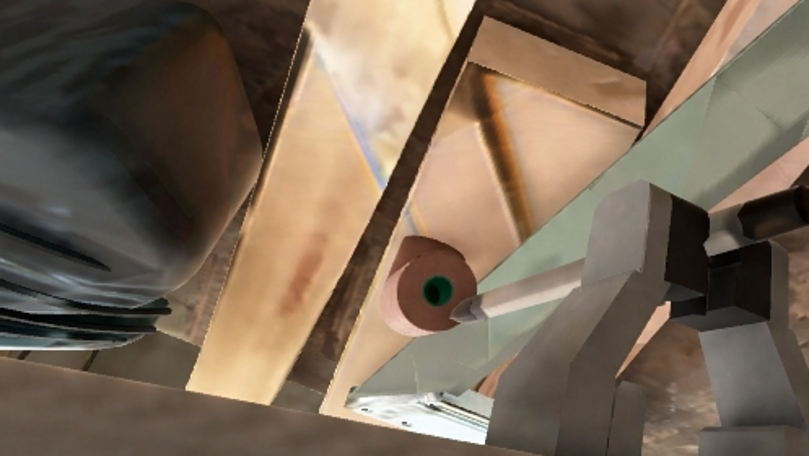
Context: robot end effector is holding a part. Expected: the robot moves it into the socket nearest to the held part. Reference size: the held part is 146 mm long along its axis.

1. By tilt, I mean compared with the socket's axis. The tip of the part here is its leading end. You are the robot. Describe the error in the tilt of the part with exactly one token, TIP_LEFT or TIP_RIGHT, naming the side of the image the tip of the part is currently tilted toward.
TIP_LEFT
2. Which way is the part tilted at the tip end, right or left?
Left
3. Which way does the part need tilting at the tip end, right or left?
Right
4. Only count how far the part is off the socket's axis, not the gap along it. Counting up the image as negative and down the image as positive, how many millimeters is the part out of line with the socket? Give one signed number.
+8.5 mm
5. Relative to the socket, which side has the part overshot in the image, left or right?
Right
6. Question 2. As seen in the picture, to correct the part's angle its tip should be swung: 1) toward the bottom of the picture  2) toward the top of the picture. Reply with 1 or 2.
2
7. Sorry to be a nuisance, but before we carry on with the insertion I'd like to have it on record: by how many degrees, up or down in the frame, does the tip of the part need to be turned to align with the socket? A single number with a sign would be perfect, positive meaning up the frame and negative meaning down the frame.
+3°
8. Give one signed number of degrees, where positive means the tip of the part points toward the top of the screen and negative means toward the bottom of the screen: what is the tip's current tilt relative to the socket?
-3
